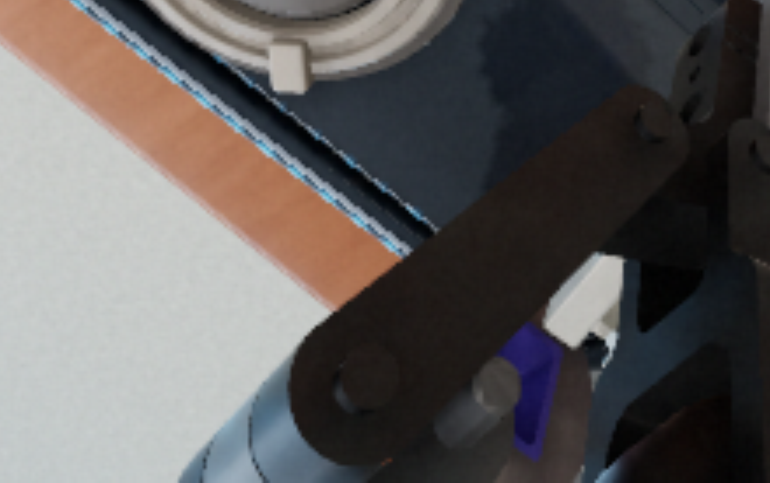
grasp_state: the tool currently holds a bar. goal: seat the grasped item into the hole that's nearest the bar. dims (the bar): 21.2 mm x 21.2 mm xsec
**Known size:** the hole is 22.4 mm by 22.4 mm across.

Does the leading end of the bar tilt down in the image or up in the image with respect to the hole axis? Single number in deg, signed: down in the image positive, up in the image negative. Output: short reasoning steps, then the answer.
Leading end at (599, 317)
10 mm back along its center line: (629, 281)
If it were straight, that would be at (635, 290)
The difference has a component of 10.5 px up in the image
At about 5.59 px/mm, that's 10.5 / 5.59 = 1.9 mm
Its tail end leans asin(1.9 / 10) = 11° that way, so its leading end points down in the image
Answer: 11
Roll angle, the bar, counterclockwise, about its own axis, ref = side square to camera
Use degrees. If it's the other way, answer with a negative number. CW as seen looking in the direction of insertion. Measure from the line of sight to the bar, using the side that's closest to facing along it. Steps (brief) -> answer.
Across its leading end, its midline runs from (555, 286) to (643, 348)
Square to the camera, that would run from (561, 276) to (638, 359)
So it's rolled about 19° counterclockwise
Answer: 19
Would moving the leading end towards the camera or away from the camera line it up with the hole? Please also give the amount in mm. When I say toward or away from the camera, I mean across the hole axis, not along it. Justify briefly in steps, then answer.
Leading end at (599, 317), hole at (505, 367)
Gap along the axis ≈ 32.1 mm
Pushed straight in, it lands at (487, 400)
Its miss has a component of 31.2 px towards the camera
Scale that way ≈ 3.7 px/mm
Offset = 31.2 / 3.7 = 8.4 mm
Answer: 8.4 mm away
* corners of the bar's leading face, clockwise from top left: (566, 250), (650, 309), (635, 391), (541, 326)
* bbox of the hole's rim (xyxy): [449, 292, 555, 448]
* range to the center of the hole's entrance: 24.4 cm
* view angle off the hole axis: 49°
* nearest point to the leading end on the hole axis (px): (613, 287)
